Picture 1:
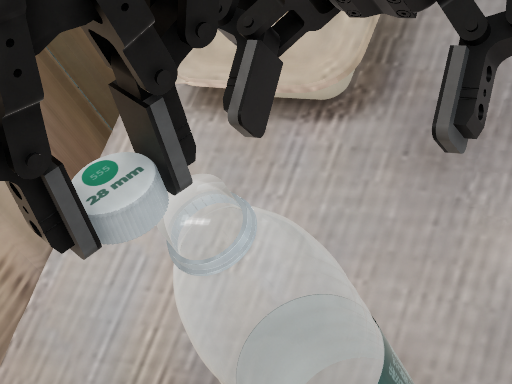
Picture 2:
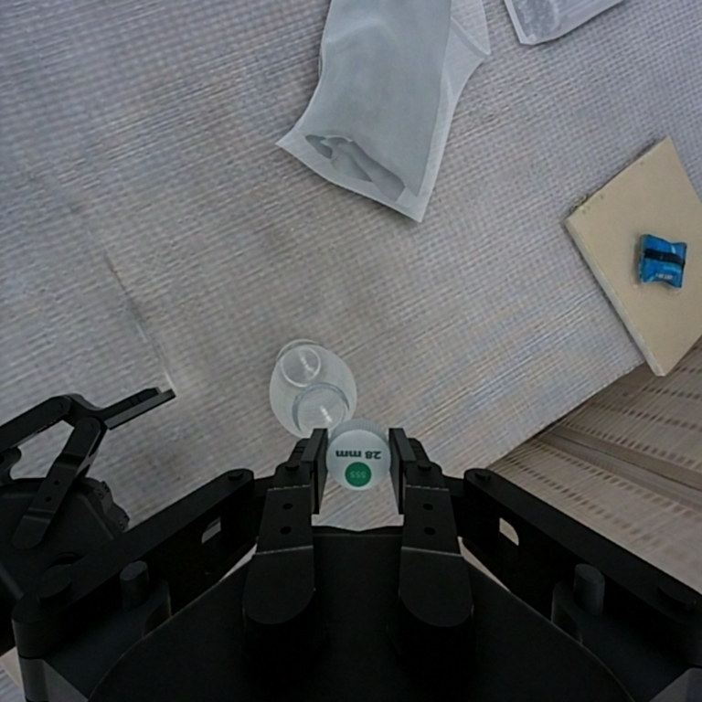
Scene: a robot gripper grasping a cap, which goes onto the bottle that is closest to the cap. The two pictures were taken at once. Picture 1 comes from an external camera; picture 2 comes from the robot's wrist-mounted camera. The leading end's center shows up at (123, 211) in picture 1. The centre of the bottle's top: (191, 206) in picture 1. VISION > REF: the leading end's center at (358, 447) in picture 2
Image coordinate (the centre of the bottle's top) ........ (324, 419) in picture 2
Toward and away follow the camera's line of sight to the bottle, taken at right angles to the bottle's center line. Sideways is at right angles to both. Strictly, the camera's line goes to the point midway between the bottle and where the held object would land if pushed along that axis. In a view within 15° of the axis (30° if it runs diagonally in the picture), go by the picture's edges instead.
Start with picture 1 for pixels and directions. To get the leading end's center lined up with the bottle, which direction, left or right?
Right
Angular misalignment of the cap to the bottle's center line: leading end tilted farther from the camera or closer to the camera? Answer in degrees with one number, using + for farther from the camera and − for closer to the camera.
-6
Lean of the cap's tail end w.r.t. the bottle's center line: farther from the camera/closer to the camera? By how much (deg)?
Farther, 6°
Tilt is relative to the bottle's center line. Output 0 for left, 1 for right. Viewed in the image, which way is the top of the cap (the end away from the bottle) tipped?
1
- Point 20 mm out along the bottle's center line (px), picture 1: (164, 170)
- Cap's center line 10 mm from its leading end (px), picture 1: (114, 188)
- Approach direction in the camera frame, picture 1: [0.37, 0.56, 0.74]
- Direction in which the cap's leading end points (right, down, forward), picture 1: [0.24, 0.73, 0.64]
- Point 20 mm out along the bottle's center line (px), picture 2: (330, 430)
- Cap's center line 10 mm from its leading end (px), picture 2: (358, 456)
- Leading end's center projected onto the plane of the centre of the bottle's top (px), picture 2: (355, 444)
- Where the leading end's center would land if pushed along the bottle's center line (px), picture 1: (131, 220)
